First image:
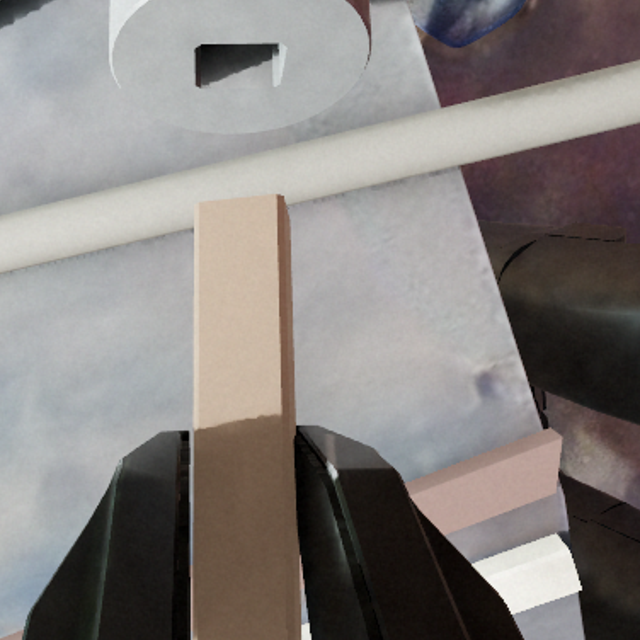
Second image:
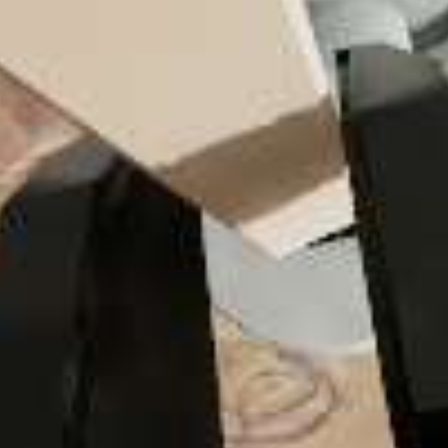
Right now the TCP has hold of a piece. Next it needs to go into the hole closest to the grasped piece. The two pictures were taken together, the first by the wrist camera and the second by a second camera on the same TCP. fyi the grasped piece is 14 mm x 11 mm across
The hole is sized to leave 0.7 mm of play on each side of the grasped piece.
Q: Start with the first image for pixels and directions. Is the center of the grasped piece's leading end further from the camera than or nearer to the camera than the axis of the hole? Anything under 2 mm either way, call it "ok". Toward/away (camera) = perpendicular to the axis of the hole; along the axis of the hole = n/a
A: Nearer
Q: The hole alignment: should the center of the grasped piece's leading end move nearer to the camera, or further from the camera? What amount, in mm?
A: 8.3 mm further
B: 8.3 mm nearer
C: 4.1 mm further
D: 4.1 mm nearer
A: C
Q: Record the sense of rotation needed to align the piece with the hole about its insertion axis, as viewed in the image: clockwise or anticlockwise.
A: clockwise
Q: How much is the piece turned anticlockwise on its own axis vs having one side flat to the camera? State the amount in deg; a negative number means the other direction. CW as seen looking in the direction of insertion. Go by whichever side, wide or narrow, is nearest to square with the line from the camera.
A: 9.6
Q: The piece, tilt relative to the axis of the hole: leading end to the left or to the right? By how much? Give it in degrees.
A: 0.7 degrees right
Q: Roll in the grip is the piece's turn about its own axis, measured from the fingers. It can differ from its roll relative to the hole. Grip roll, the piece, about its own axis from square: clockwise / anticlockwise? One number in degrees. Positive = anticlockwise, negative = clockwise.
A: 14.1
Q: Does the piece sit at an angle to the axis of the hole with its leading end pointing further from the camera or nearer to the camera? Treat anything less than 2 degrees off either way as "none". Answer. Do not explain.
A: none
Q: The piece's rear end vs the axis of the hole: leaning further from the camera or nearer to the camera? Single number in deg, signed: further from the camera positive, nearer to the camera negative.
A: -1.4
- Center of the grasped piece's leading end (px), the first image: [243, 213]
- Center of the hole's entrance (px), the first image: [239, 67]
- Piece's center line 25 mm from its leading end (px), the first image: [245, 365]
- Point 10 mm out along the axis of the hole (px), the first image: [240, 119]
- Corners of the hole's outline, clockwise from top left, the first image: [194, 44], [288, 43], [279, 87], [195, 88]
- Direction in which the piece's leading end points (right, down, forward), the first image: [0.00, -0.98, 0.21]
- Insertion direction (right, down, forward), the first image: [-0.01, -0.98, 0.19]
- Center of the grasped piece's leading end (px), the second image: [302, 199]
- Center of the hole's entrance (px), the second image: [317, 204]
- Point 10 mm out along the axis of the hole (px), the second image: [310, 193]
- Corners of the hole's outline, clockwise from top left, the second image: [263, 176], [357, 156], [374, 232], [277, 253]
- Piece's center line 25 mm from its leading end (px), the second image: [278, 166]
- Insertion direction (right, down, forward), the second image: [0.11, 0.26, 0.96]
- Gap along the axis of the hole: 28.8 mm
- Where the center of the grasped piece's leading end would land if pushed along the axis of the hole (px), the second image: [324, 229]
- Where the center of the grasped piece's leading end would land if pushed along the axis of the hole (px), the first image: [239, 52]
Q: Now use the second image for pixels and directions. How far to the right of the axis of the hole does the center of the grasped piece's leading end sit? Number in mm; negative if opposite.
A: 1.0
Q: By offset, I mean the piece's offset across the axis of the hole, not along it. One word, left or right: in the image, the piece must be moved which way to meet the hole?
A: left
